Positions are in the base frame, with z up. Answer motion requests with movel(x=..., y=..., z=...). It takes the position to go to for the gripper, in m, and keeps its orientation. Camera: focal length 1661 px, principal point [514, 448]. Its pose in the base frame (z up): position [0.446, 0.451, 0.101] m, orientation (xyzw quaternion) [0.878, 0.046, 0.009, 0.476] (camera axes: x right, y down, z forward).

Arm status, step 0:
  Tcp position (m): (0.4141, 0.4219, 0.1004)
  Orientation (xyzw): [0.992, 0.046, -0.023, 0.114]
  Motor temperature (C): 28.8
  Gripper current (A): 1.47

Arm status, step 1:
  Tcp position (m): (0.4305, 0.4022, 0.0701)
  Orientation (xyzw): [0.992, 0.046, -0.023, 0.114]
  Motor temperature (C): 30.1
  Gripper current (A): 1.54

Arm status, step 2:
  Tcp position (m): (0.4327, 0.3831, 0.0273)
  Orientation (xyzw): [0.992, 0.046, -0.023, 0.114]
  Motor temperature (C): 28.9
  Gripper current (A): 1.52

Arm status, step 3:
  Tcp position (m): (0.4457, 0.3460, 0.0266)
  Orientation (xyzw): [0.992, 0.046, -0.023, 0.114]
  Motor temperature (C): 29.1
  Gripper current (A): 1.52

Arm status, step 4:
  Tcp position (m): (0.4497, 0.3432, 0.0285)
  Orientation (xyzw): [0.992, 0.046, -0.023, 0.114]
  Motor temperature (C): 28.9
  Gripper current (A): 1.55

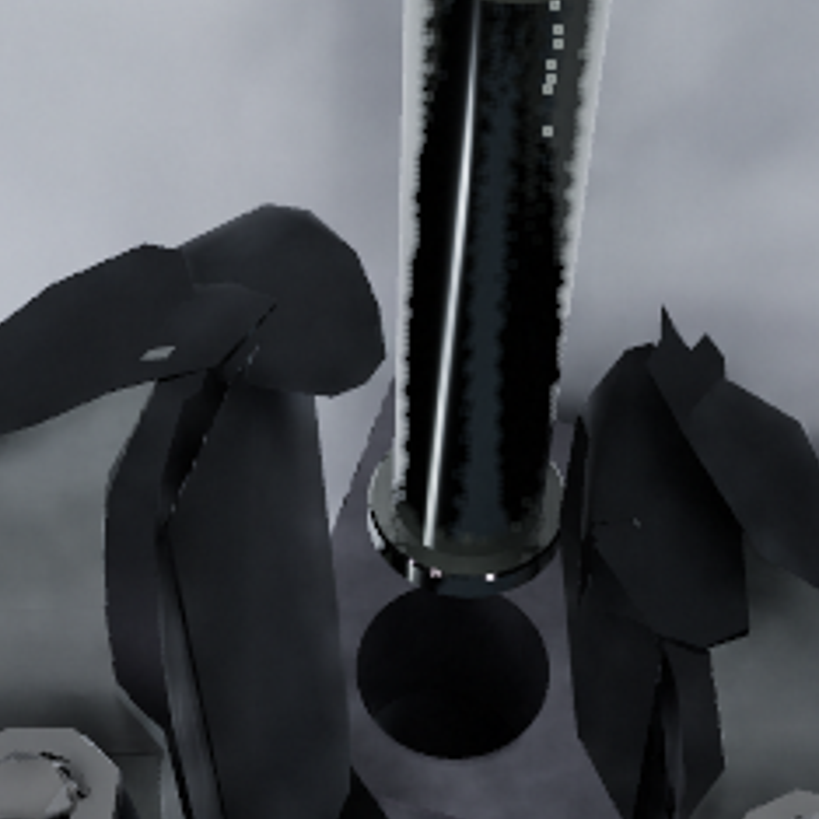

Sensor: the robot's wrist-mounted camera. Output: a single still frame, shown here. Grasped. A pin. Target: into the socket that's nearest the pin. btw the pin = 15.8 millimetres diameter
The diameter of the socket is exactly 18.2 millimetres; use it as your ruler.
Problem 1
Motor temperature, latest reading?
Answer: 28.9 C
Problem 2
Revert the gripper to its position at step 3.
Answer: movel(x=0.4457, y=0.3460, z=0.0266)
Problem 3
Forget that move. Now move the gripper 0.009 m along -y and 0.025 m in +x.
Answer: movel(x=0.4747, y=0.3342, z=0.0285)
